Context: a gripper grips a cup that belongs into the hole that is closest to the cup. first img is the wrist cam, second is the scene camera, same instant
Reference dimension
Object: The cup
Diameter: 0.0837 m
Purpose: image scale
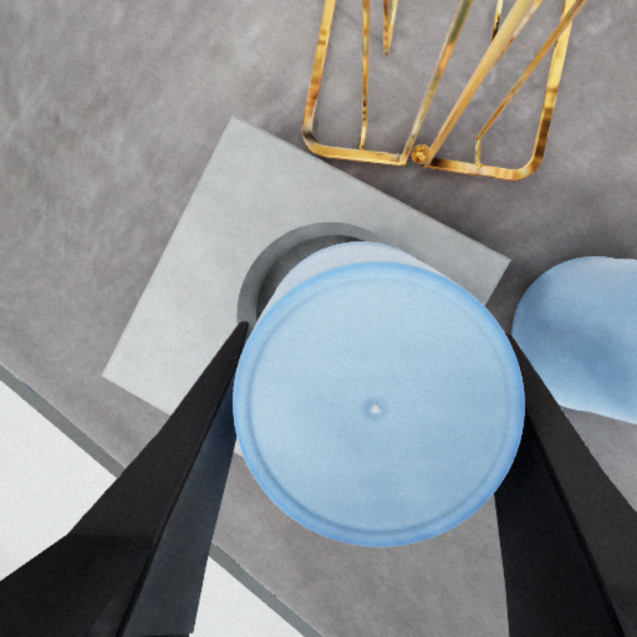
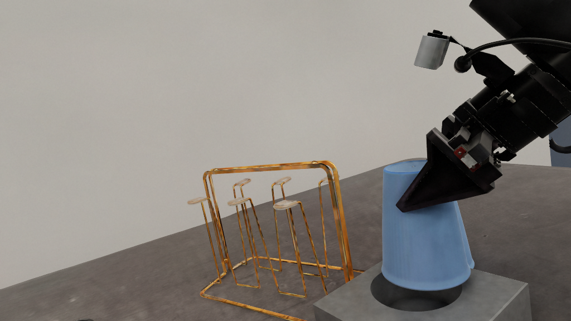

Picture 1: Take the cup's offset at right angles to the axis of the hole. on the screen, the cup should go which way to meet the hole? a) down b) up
b
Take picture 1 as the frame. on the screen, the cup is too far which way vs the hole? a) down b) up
a
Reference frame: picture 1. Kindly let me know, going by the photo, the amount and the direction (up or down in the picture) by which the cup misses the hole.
Down, 9.5 mm
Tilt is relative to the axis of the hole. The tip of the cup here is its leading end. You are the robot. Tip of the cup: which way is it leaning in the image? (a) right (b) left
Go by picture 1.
b
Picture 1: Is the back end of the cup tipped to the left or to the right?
right
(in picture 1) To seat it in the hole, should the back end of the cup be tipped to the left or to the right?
left
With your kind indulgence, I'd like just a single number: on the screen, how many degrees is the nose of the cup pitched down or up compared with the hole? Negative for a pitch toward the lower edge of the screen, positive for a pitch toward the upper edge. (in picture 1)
+2°
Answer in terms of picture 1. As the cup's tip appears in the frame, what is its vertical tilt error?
Tip tilted up
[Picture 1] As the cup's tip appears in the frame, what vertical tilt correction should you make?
Tip tilted down
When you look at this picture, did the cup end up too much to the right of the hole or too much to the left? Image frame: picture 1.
right
